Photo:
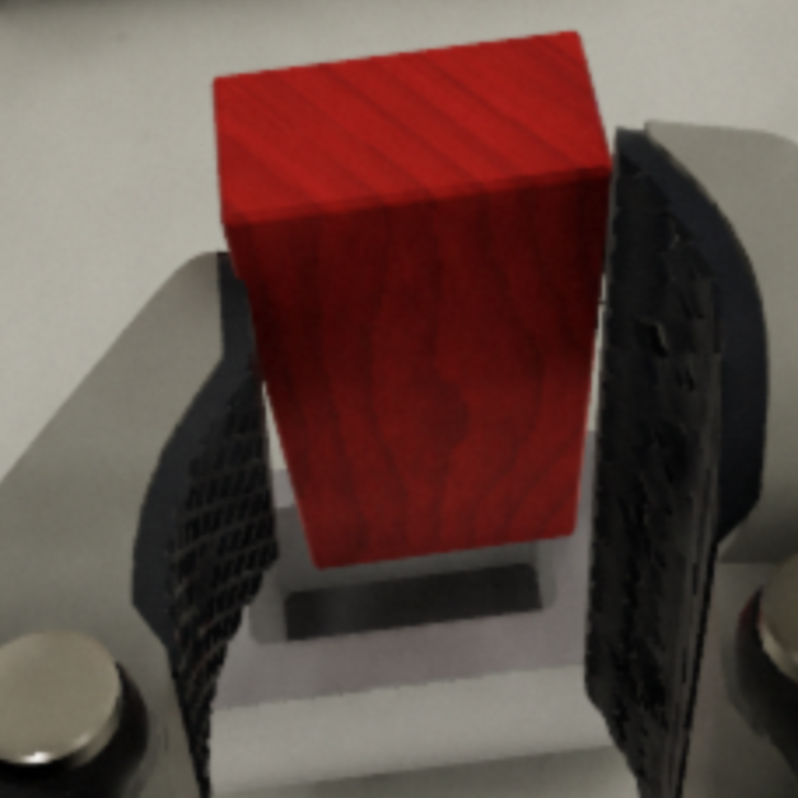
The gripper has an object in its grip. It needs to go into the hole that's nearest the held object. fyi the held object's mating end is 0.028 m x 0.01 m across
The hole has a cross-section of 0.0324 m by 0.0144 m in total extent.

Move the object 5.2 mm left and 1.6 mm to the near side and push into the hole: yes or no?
No. Swing the object's top 9° to the near side, pivoting on its leading end. Then make that move, and push it straight in.
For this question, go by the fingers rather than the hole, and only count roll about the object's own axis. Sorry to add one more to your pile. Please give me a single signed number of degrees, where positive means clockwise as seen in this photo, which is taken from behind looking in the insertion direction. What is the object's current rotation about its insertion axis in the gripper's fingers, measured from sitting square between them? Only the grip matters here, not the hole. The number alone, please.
-6
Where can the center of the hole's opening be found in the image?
(397, 559)
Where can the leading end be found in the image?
(442, 533)
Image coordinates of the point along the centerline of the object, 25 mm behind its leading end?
(432, 415)
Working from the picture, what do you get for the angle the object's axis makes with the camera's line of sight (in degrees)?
26
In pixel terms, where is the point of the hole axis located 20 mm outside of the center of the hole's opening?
(384, 503)
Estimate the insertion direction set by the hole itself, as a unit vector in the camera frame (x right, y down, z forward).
[0.07, 0.45, 0.89]
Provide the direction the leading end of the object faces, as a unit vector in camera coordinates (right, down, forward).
[0.07, 0.60, 0.80]
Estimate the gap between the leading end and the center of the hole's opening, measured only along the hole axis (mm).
0.9
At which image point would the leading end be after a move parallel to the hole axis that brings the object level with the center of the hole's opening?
(442, 535)
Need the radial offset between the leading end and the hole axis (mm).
5.4
